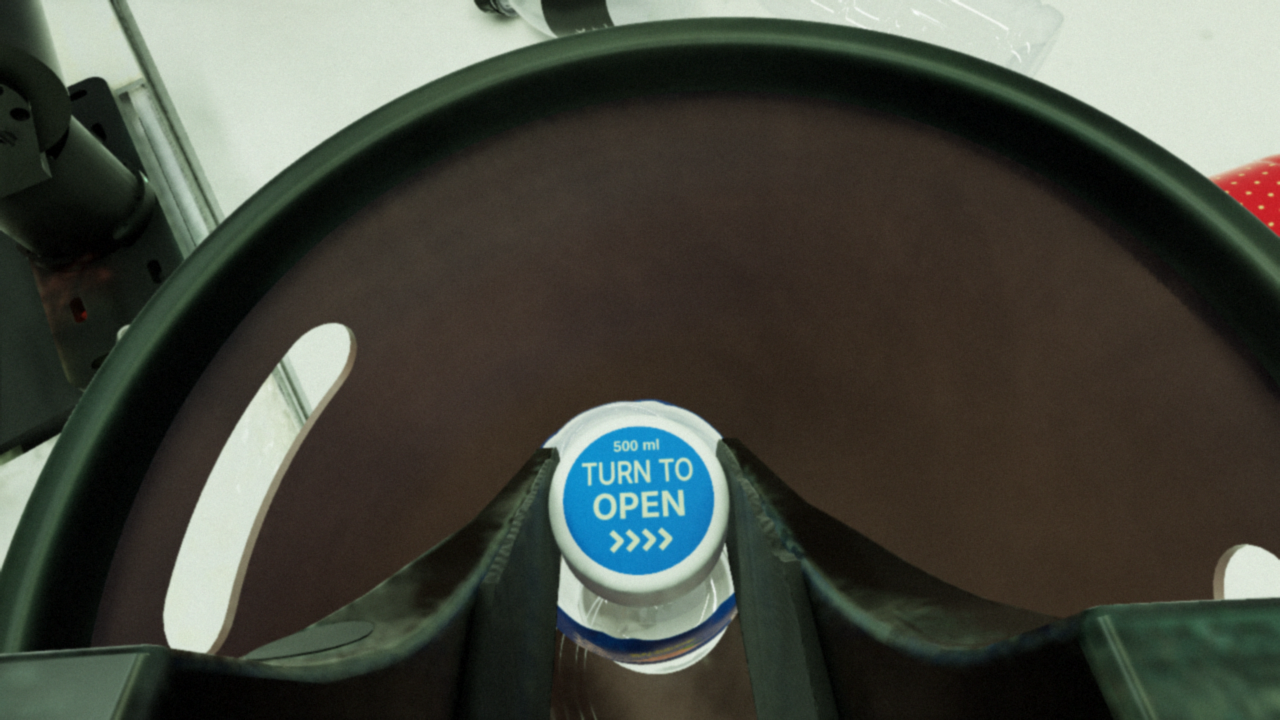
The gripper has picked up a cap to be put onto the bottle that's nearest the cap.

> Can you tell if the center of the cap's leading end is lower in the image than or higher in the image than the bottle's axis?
lower

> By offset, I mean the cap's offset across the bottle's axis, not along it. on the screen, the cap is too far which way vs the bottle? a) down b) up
a

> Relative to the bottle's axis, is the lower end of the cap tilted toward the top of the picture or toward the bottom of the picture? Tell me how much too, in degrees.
0.5° down

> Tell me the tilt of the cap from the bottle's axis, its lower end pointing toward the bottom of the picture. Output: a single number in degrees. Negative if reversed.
0.5
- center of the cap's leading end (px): (641,518)
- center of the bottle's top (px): (622,463)
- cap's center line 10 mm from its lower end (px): (639,505)
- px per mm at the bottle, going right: 5.3
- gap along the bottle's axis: 0.13 cm
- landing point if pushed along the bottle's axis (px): (641,520)
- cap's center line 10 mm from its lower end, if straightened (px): (638,505)
